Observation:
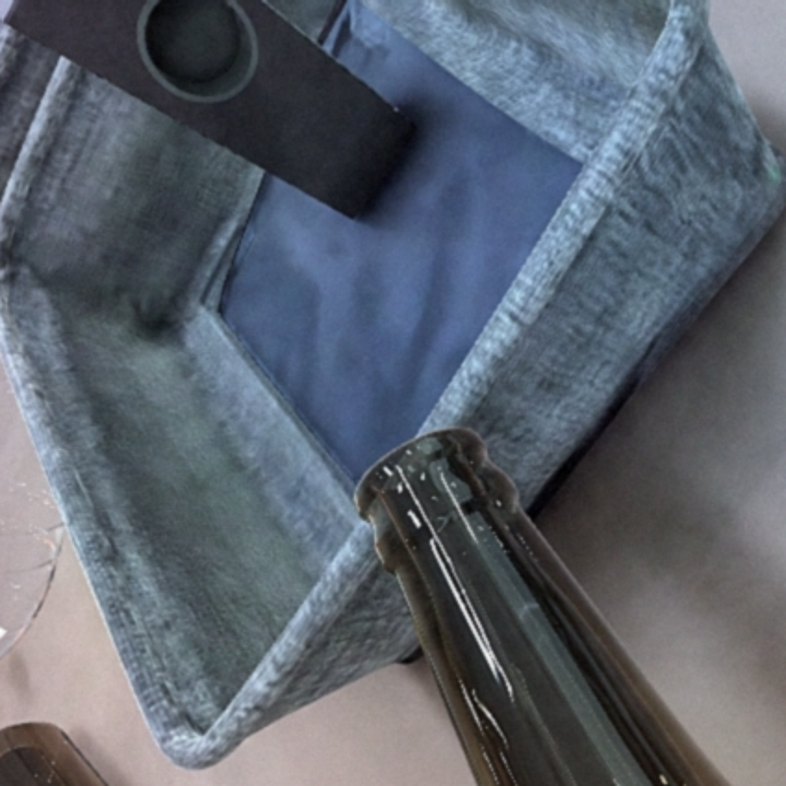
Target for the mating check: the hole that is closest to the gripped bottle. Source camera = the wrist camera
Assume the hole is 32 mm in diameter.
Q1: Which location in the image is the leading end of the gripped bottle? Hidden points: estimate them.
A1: (415,464)
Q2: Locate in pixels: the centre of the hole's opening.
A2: (200,46)
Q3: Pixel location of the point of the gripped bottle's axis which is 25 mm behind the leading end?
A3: (482,582)
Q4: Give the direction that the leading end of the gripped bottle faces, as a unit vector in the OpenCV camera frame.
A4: [-0.52, -0.78, 0.33]
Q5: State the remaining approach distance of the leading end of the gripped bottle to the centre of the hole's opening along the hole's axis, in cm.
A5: 17.81 cm
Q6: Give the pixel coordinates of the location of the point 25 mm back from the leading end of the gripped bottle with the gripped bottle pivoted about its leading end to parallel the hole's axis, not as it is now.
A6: (487,569)
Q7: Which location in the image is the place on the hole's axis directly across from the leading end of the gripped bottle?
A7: (494,394)
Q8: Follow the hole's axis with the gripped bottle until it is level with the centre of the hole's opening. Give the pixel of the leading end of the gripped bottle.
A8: (156,85)
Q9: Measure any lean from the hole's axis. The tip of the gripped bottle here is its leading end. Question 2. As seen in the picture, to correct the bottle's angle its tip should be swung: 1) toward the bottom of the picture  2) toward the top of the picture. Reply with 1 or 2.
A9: 1
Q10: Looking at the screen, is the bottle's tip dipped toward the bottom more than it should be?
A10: No
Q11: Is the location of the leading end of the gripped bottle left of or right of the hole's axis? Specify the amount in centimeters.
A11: 1.78 cm left
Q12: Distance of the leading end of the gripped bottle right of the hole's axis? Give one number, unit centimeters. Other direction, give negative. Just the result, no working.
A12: -1.78
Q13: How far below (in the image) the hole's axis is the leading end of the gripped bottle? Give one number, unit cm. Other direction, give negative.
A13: 0.79
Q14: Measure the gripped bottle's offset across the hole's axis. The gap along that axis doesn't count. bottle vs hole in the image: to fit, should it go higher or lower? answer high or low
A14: high
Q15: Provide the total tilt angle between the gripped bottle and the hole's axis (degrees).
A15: 13
